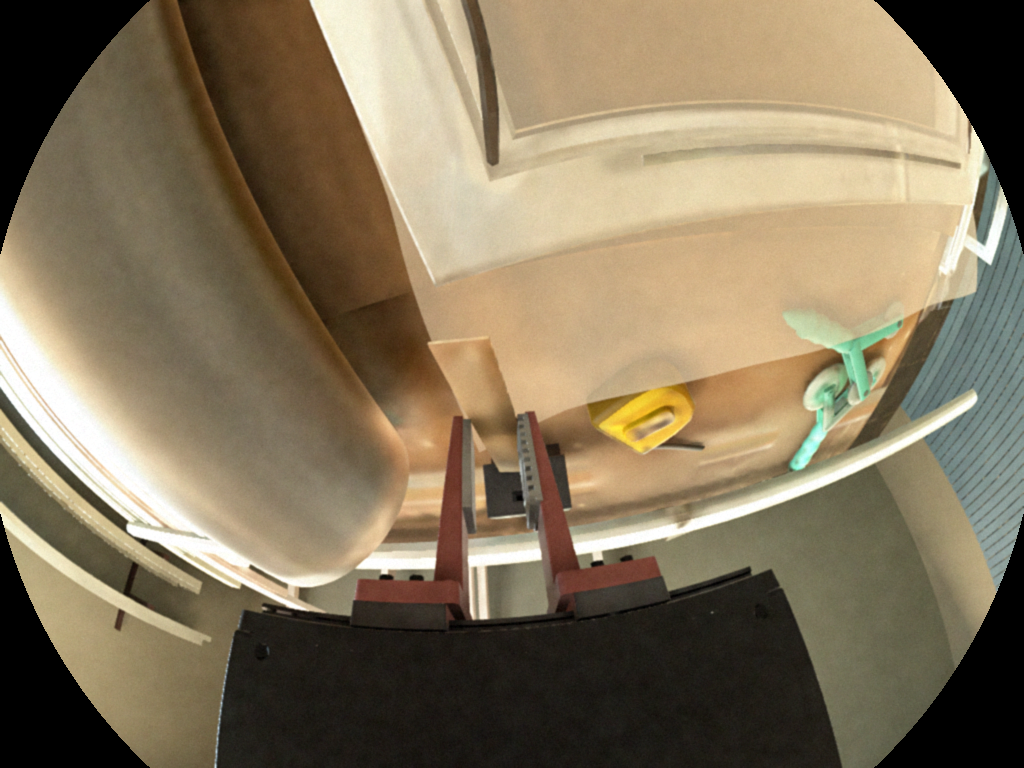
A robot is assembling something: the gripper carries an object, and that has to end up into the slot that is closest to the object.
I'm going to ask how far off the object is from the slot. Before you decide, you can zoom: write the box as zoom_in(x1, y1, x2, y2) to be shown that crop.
zoom_in(440, 410, 560, 530)
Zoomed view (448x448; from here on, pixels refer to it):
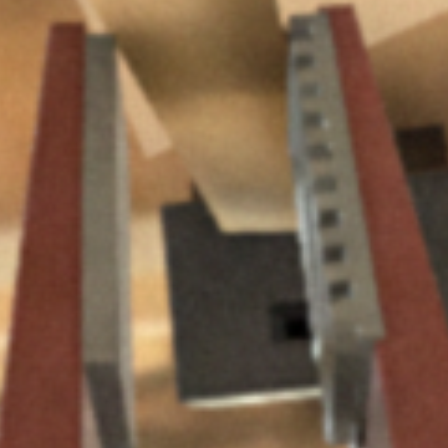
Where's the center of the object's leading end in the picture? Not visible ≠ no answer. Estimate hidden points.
[287, 226]
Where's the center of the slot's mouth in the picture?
[342, 315]
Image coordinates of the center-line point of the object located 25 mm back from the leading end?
[255, 157]
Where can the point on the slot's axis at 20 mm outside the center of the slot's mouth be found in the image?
[336, 304]
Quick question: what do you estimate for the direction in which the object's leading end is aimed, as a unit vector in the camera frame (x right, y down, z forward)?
[0.17, 0.55, 0.82]
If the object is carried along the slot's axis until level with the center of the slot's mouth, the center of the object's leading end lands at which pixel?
[302, 253]
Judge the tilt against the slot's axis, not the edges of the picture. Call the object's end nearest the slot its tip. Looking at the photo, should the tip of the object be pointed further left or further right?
It should be pointed further left.
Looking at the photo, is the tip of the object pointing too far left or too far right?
It's pointing too far right.
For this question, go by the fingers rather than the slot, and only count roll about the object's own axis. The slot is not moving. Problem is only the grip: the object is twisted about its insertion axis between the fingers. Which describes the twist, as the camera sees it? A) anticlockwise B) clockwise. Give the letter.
B
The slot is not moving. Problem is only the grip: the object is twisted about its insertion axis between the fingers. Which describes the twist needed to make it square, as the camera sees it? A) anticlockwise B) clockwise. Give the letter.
A
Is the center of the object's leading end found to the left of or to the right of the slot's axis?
Left
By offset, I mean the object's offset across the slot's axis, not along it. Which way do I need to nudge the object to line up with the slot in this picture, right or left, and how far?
Right, 6.4 mm
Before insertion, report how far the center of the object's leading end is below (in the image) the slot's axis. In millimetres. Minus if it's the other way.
-10.2
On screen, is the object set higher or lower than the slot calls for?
higher
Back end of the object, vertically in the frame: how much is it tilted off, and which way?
12°, up
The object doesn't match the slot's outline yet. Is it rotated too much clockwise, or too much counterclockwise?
It's rotated too much clockwise.
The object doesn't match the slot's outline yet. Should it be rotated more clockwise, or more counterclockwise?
It should be rotated more counterclockwise.
